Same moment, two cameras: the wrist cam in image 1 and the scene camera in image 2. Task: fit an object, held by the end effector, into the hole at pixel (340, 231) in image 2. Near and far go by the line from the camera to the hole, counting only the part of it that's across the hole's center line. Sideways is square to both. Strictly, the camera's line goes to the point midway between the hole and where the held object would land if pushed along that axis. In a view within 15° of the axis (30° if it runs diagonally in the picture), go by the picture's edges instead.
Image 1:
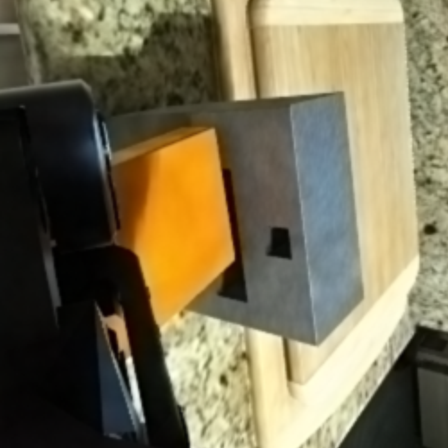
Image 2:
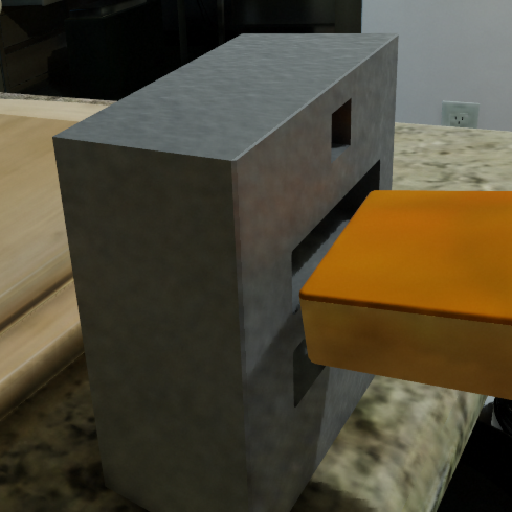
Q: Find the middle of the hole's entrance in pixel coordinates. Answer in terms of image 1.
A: (223, 234)

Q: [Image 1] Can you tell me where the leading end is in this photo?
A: (209, 194)

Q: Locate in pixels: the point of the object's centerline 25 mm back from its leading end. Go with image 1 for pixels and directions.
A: (177, 214)

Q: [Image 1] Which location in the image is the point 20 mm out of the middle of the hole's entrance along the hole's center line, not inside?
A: (195, 249)

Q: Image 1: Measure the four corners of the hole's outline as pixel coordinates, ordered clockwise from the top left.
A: (198, 167), (230, 168), (247, 302), (216, 295)

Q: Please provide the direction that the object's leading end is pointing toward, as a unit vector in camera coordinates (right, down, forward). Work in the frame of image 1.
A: [0.49, -0.25, 0.83]

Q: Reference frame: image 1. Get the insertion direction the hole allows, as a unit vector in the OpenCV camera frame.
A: [0.61, -0.18, 0.77]

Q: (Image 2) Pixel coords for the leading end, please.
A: (340, 267)

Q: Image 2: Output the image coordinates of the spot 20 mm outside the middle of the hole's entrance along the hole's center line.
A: (417, 245)

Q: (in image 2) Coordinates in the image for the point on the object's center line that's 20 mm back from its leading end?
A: (429, 274)

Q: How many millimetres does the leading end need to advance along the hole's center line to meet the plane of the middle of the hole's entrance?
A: 8.5 mm

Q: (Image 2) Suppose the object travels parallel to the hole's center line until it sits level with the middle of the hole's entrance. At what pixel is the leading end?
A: (307, 259)

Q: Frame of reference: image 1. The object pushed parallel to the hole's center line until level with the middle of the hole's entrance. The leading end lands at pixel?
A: (220, 189)

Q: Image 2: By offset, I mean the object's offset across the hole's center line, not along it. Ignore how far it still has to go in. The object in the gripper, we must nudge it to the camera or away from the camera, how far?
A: Away from the camera, 21.4 mm.

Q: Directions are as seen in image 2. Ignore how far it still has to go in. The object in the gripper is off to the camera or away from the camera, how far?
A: To the camera, 21.4 mm.

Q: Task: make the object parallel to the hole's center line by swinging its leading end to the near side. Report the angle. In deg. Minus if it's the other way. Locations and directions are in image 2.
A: 0

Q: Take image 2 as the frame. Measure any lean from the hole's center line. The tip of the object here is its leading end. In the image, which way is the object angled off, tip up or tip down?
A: Tip down

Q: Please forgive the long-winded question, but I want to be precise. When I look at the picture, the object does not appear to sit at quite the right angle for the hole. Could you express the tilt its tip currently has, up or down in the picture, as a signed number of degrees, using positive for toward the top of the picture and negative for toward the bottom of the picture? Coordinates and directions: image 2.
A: -9°

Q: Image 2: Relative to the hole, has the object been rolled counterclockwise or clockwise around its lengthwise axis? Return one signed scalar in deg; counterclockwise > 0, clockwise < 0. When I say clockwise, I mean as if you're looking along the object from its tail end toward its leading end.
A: -2

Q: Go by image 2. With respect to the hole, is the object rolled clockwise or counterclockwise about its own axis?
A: clockwise

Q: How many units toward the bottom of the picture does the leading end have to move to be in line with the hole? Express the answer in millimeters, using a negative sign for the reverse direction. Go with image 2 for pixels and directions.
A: -9.8
